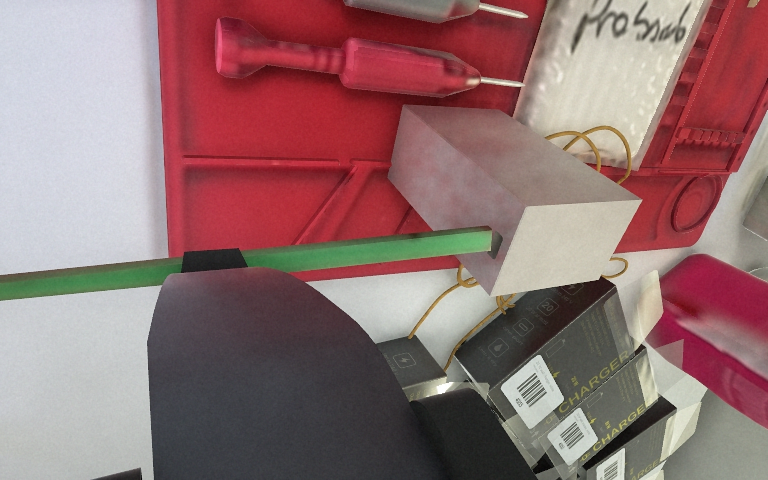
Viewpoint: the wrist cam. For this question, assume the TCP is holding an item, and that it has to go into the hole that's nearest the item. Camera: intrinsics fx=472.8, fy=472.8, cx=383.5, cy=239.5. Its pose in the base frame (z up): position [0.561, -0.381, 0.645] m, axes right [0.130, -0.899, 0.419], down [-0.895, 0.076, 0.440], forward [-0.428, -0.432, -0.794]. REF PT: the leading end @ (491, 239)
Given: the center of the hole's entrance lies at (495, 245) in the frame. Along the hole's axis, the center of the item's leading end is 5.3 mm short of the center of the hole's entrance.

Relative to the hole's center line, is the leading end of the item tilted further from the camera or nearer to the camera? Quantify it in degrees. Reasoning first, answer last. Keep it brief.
If it were straight, the item would be seen about 52° from end-on
It's seen about 52° from end-on
Its tail end leans 52 - 52 = 0°
=> 0 deg
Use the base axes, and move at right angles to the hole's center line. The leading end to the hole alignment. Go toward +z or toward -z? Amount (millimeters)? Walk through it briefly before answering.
Move toward the bottom of the picture ≈ 1.8 mm, along [-0.87, 0.00, 0.50]
Move further from the camera ≈ 5.4 mm, along [-0.50, 0.00, -0.87]
z: 1.8 × 0.5 + 5.4 × -0.87 = -3.8 mm
=> -z, 3.8 mm
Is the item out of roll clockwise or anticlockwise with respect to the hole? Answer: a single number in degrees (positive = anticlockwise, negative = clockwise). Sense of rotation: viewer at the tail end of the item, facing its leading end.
5
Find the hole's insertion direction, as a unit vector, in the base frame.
[0.00, -1.00, 0.00]
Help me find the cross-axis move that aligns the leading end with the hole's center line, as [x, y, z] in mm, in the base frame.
[-4.3, 0.0, -3.8]
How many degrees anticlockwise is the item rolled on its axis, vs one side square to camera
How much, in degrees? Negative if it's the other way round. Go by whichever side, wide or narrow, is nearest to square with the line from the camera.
-33
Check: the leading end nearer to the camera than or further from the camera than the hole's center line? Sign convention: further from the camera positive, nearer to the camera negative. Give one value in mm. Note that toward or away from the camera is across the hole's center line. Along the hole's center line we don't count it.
-5.4
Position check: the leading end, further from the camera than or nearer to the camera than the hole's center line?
nearer
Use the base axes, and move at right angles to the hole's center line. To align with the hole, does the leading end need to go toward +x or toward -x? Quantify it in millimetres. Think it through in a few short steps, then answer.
Move toward the bottom of the picture ≈ 1.8 mm, along [-0.87, 0.00, 0.50]
Move further from the camera ≈ 5.4 mm, along [-0.50, 0.00, -0.87]
x: 1.8 × -0.87 + 5.4 × -0.5 = -4.3 mm
=> -x, 4.3 mm
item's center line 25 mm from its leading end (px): (412, 247)
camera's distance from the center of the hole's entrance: 14.0 cm
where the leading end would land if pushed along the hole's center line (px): (507, 238)
